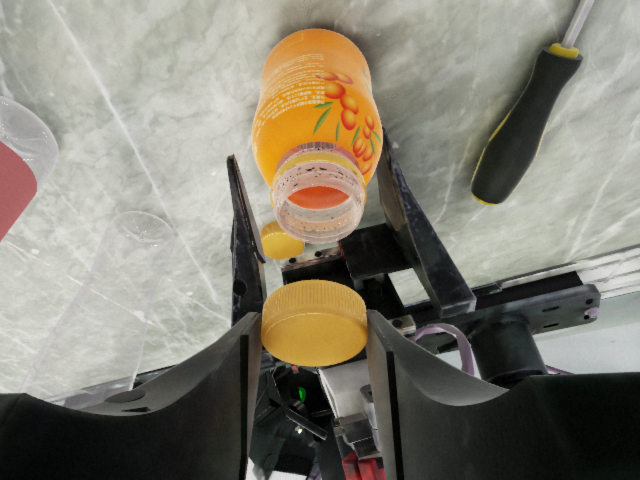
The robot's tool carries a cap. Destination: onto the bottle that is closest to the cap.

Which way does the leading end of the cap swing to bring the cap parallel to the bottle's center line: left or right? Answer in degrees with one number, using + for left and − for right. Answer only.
0
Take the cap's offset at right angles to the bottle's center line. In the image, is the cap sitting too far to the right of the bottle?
No
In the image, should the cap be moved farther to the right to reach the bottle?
Yes
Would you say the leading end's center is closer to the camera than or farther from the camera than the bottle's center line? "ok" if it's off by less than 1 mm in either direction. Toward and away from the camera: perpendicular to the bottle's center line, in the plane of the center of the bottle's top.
Farther
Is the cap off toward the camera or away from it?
away
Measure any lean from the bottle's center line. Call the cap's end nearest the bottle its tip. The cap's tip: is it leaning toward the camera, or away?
away
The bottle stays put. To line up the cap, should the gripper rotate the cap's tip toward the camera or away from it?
Rotate the tip 5° toward the camera.
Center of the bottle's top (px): (319, 216)
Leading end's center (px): (314, 312)
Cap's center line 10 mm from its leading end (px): (314, 335)
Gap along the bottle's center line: 30.7 mm
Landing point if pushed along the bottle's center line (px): (313, 252)
